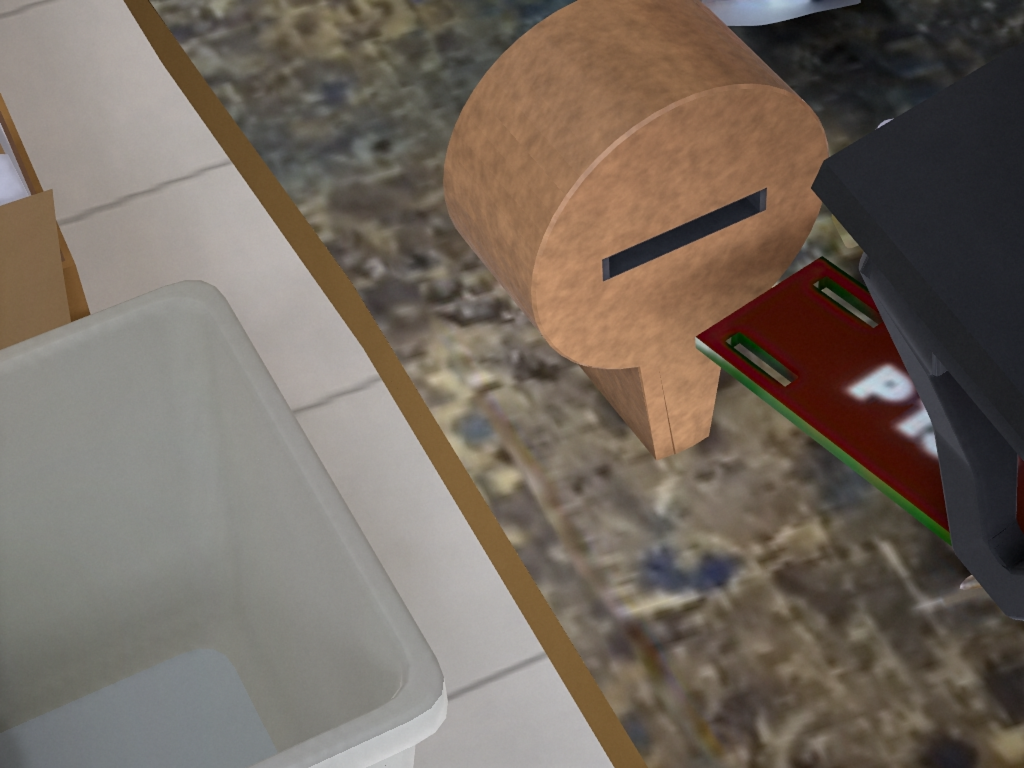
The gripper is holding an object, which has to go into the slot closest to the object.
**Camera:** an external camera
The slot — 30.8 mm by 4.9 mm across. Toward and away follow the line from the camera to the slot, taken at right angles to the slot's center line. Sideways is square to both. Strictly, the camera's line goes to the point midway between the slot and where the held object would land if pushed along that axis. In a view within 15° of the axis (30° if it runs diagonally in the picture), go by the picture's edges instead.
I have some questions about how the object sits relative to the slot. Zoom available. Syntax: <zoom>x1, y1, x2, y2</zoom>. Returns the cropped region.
<zoom>494, 90, 1024, 620</zoom>
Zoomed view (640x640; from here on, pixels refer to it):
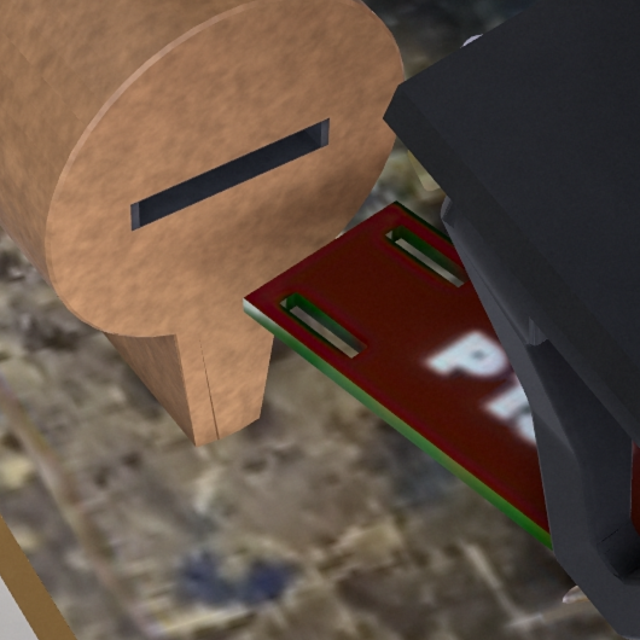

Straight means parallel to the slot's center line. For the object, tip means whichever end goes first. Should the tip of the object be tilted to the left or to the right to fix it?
The tip should be tilted to the right.

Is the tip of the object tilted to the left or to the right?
The tip is tilted to the left.

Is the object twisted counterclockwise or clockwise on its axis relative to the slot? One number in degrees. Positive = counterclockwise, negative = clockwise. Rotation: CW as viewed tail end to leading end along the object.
0.3

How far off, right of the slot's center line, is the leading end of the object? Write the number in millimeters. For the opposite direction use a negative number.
1.6

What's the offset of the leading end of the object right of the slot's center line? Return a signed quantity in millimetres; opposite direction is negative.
1.6

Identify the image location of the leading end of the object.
(320, 255)

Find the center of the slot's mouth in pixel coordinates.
(231, 174)

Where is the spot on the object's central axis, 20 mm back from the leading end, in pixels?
(422, 330)

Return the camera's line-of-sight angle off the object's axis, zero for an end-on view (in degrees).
57.6

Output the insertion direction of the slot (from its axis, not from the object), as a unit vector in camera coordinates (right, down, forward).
[-0.49, -0.63, 0.61]

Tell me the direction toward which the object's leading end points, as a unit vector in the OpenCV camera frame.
[-0.62, -0.52, 0.59]

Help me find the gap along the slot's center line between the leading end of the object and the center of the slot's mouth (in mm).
22.4

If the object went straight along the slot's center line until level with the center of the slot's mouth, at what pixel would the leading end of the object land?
(233, 160)

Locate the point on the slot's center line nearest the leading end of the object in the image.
(317, 269)
